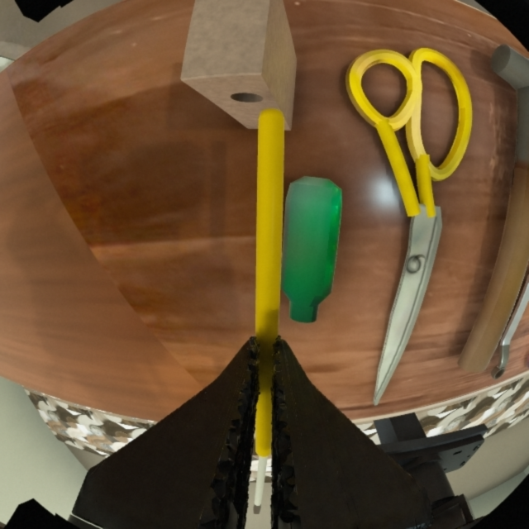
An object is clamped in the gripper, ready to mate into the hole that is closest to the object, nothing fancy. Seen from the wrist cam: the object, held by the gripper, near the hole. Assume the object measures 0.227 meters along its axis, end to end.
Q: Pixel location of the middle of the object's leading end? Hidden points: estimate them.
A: (271, 110)
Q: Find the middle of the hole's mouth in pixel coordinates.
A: (246, 97)
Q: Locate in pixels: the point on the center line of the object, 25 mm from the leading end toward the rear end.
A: (269, 187)
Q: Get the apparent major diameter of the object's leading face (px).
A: 23 px
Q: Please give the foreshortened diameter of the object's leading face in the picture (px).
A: 7 px
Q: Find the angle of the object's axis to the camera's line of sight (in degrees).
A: 70.4°
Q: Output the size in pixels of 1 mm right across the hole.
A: 3.0
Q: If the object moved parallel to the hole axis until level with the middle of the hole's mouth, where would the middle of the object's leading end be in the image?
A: (273, 93)
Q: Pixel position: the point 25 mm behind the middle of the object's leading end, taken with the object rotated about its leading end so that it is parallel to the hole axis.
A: (264, 187)
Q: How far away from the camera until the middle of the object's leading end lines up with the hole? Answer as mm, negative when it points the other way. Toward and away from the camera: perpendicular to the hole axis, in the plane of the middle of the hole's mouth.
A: +6.8
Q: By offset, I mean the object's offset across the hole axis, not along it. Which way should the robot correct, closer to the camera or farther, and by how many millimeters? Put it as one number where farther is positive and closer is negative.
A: +6.8 mm
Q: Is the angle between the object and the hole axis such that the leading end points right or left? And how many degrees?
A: Left, 2.9°
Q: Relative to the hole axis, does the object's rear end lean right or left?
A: Right
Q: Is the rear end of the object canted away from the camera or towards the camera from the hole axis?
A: Towards
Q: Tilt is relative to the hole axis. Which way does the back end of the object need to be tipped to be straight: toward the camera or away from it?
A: The back end needs to be tipped away from the camera.
